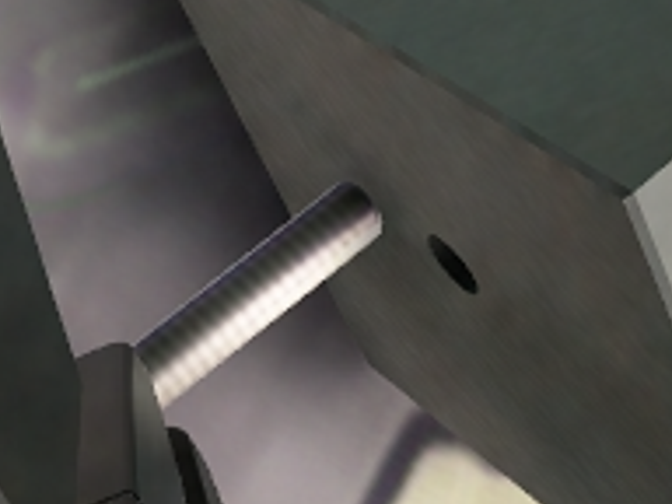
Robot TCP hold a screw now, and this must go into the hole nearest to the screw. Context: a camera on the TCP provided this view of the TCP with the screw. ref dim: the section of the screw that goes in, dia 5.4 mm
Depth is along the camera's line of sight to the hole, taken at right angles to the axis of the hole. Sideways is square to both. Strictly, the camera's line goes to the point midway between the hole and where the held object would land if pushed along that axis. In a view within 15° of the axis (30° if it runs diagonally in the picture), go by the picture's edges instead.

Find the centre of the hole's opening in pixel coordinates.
[452, 264]
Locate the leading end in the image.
[366, 202]
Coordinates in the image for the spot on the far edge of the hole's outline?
[444, 270]
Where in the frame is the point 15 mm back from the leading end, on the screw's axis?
[225, 314]
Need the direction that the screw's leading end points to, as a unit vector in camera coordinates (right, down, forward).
[0.77, -0.56, 0.30]
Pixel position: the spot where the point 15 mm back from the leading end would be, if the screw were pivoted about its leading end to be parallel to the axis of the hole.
[226, 316]
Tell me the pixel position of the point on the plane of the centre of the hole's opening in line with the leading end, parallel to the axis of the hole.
[379, 192]
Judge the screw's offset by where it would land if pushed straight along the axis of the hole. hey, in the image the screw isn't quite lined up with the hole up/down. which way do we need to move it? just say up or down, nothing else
down
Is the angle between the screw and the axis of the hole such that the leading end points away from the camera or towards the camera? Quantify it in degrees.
0°
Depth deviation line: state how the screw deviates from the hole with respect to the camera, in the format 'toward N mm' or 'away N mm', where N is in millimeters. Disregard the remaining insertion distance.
away 4 mm
